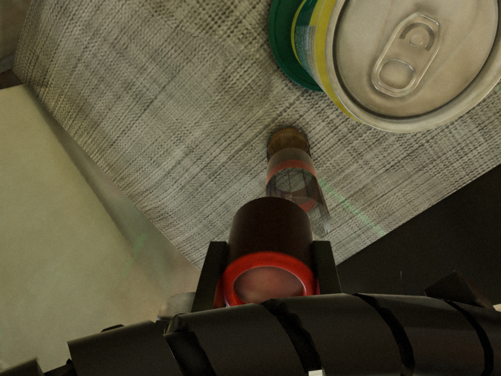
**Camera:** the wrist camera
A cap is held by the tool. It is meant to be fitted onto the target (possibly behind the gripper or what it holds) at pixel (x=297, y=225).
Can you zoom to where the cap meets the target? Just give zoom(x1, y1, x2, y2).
zoom(160, 110, 370, 320)
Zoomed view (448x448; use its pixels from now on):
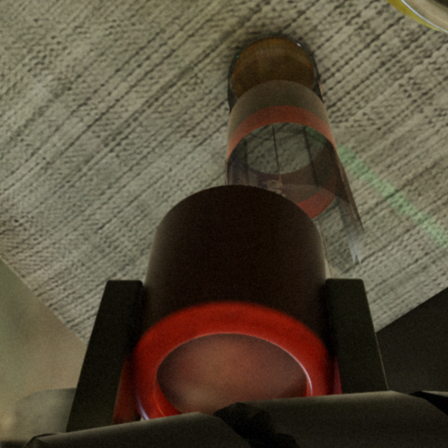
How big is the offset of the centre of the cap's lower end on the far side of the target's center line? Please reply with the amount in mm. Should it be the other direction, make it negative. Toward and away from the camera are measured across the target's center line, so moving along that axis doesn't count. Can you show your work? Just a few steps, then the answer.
Leading end at [236, 258], target at [293, 245]
Gap along the axis ≈ 6.5 mm
Pushed straight on, it lands at [236, 242]
Its miss has a component of 7.5 px closer to the camera
Scale that way ≈ 3.66 px/mm
Offset = 7.5 / 3.66 = 2.0 mm
=> -2.0
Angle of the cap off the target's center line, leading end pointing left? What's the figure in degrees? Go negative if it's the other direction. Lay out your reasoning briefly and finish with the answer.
Leading end at [236, 258]
30 mm back along its center line: [235, 356]
If it were straight, that would be at [238, 349]
The difference has a component of 3.7 px left
At about 5.4 px/mm, that's 3.7 / 5.4 = 0.7 mm
Its tail end leans asin(0.7 / 30) = 1° that way, so its leading end points right
=> -1
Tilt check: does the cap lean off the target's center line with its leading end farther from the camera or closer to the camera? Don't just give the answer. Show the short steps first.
Leading end at [236, 258]
30 mm back along its center line: [235, 356]
If it were straight, that would be at [238, 349]
The difference has a component of 7.4 px farther from the camera
At about 4.21 px/mm, that's 7.4 / 4.21 = 1.8 mm
Its tail end leans asin(1.8 / 30) = 3° that way, so its leading end points closer to the camera
=> closer
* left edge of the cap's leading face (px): [151, 262]
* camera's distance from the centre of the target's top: 16.3 cm
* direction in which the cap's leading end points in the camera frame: [0.06, -0.50, 0.87]
